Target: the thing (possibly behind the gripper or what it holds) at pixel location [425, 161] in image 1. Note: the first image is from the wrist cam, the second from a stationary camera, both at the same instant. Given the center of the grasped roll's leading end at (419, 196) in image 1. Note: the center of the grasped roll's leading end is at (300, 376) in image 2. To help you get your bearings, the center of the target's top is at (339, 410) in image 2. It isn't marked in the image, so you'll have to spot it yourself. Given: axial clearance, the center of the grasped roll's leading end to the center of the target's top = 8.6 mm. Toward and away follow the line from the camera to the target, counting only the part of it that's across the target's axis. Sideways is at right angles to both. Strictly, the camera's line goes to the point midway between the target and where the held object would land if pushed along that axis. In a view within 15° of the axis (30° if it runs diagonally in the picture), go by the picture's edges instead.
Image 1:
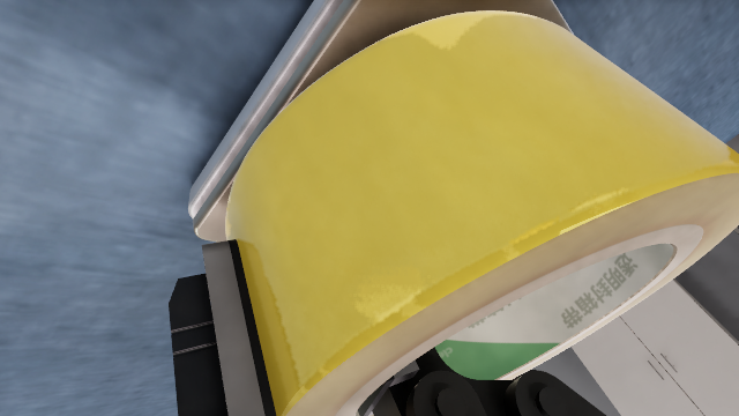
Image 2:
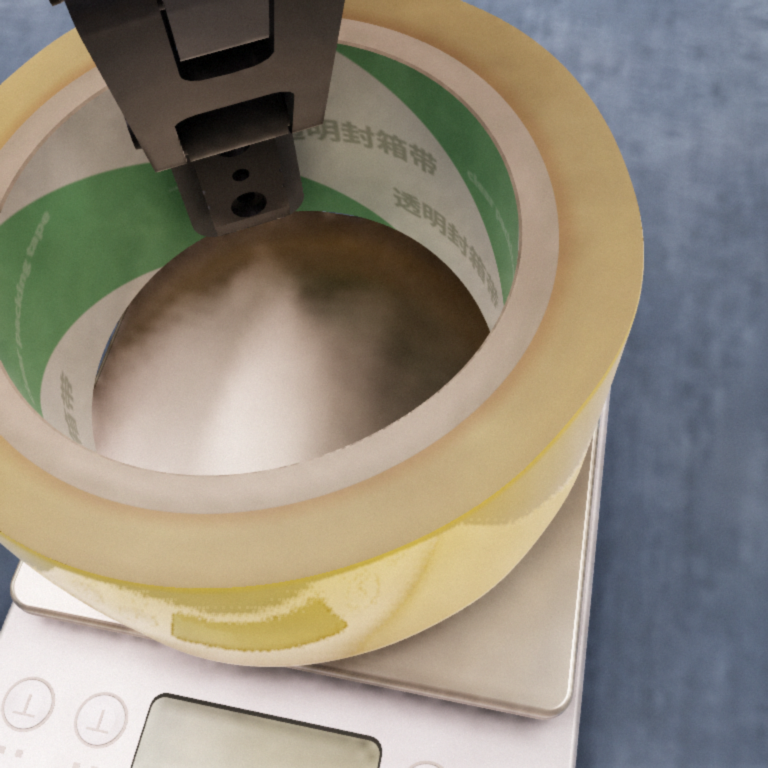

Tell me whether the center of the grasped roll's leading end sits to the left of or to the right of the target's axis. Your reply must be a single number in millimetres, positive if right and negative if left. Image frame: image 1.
-7.3
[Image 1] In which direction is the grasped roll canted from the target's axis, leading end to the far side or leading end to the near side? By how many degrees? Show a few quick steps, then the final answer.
If it were straight, the grasped roll would be seen about 55° from end-on
It's seen about 58° from end-on
Its back end leans 58 - 55 = 3° to the far side, so its leading end points to the near side
Answer: near side, 3°
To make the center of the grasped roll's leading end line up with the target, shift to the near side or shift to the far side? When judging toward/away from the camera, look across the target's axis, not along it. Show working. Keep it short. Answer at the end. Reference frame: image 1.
Image 1: leading end at (419, 196), target at (425, 161)
Image 2: leading end at (300, 376), target at (339, 410)
Let g be the gap along the axis, d the offset away from image 1's camera, and s the offset to the right in image 1
s ≈ -7.3 mm
In image 1 it looks 7.2 mm out along the axis: 0.78 g + 0.62 d + 0.02 s = 7.2
In image 2 it looks 7.4 mm out along the axis: 0.48 g - 0.69 d - 0.55 s = 7.4
Solving: g = 8.6 mm, d = 1.1 mm
Answer: near side
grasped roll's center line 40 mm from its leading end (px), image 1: (494, 318)
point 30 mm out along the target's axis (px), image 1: (478, 236)
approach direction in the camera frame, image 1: [-0.36, -0.71, 0.61]
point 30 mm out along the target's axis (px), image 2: (328, 326)
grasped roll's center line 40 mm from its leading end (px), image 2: (265, 251)
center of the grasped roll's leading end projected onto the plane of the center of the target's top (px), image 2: (305, 398)
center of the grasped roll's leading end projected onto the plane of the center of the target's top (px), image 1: (406, 177)
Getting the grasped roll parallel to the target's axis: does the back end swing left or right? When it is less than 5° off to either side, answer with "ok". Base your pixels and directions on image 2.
ok
